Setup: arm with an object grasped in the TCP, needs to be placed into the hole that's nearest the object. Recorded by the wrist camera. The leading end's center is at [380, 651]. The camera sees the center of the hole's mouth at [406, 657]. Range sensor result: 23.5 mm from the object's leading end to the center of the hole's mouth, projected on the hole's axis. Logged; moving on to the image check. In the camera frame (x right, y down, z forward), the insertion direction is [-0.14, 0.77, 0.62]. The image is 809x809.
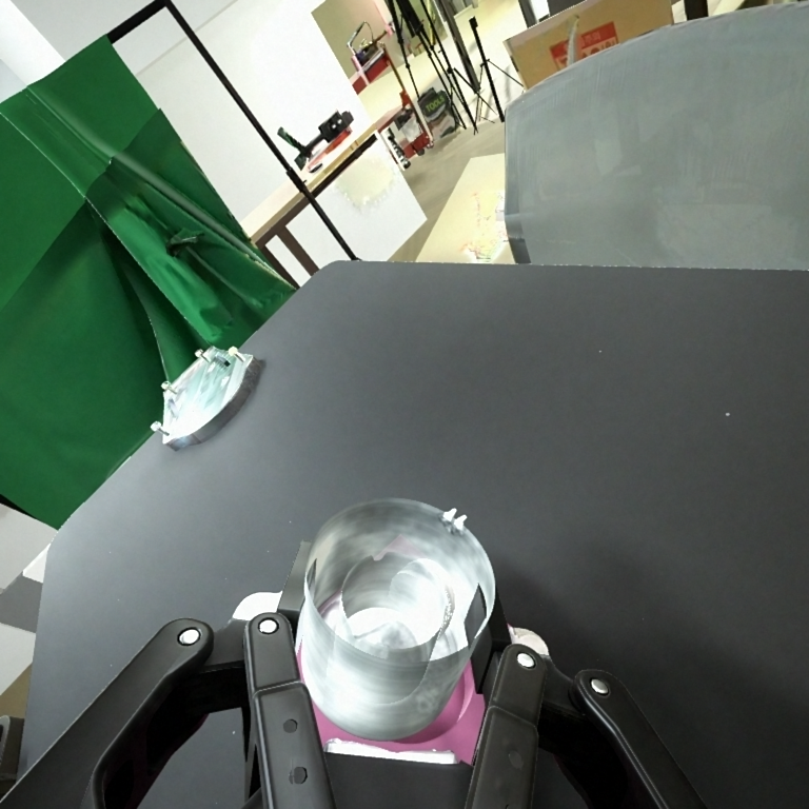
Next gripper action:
Tilt the object's rear end 7 degrees to the near side, pivoting on its leading end. Shift the object 10.4 mm right and 10.9 mm to the far side. Then guide it straight in.
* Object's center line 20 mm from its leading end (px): [388, 620]
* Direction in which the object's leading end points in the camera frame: [-0.16, 0.84, 0.52]
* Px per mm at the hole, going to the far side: 2.5
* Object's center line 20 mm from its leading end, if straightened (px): [387, 627]
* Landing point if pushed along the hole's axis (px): [374, 675]
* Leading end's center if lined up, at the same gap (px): [415, 633]
